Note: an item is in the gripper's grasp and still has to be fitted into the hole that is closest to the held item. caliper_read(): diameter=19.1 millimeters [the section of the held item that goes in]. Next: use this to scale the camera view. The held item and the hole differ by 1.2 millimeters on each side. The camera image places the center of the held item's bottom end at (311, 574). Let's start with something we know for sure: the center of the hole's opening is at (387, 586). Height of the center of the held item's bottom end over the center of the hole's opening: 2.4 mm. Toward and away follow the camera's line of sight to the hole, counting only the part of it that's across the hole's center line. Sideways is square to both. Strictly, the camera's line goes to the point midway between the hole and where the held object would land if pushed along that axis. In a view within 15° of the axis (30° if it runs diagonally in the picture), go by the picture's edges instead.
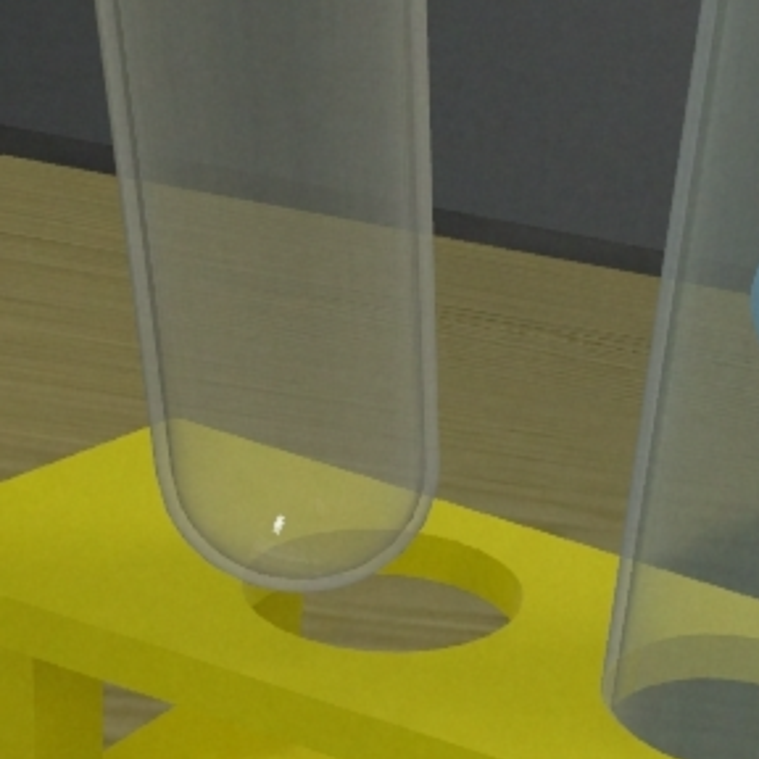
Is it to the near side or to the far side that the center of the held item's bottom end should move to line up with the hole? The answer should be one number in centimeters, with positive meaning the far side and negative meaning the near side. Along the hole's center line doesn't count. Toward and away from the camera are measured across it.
0.32

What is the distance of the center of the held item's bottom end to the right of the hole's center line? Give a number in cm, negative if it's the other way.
-0.57

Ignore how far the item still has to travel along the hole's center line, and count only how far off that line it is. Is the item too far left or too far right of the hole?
left

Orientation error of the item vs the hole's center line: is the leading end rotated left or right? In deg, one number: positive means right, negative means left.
6
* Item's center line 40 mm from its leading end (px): (271, 61)
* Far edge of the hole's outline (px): (388, 529)
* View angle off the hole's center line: 62°
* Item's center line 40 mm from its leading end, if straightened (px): (340, 63)
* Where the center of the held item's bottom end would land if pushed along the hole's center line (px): (309, 601)
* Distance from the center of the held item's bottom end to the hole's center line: 0.65 cm
